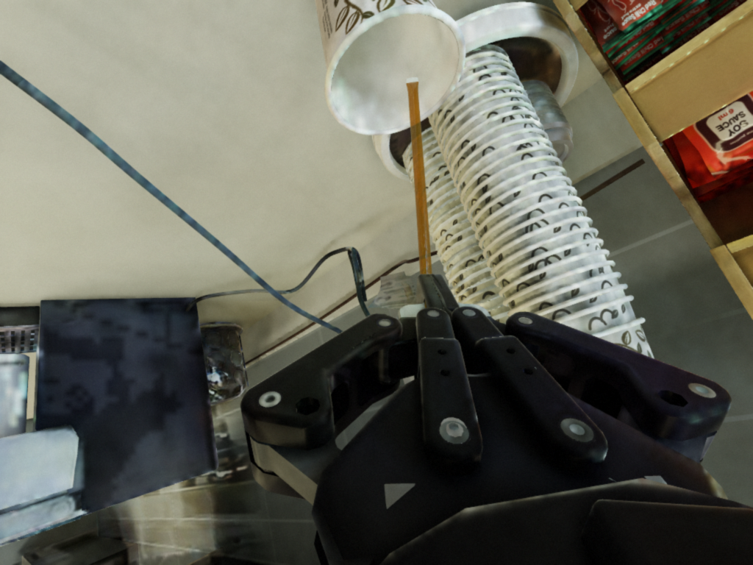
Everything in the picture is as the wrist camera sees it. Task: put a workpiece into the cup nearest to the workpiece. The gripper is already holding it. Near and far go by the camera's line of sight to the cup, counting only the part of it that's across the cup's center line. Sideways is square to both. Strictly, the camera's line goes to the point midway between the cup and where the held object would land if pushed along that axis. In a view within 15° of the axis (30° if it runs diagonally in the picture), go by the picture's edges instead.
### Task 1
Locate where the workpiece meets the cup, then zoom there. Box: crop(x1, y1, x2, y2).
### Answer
crop(240, 0, 510, 270)
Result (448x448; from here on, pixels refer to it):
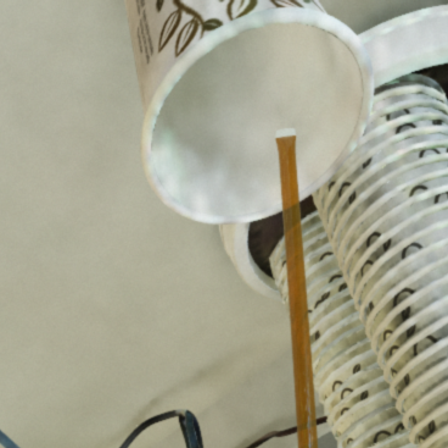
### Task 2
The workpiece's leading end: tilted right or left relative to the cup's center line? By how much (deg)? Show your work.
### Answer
Leading end at (285, 128)
50 mm back along its center line: (293, 245)
If it were straight, that would be at (329, 238)
The difference has a component of 37.0 px left
At about 3.05 px/mm, that's 37.0 / 3.05 = 12.1 mm
Its back end leans asin(12.1 / 50) = 14° that way, so its leading end points right
Final answer: 14 degrees right
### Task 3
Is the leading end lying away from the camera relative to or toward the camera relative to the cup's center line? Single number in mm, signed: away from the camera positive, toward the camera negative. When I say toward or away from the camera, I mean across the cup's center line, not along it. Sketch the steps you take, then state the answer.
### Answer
Leading end at (285, 128), cup at (259, 138)
Gap along the axis ≈ 3.8 mm
Pushed straight in, it lands at (281, 120)
Its miss has a component of 4.9 px toward the camera
Scale that way ≈ 2.07 px/mm
Offset = 4.9 / 2.07 = 2.4 mm
Final answer: -2.4
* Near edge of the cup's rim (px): (219, 45)
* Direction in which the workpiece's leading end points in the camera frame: [-0.03, -0.96, 0.28]
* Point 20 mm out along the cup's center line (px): (275, 180)
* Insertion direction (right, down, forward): [-0.28, -0.92, 0.29]
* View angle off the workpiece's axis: 44 degrees
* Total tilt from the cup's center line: 15 degrees
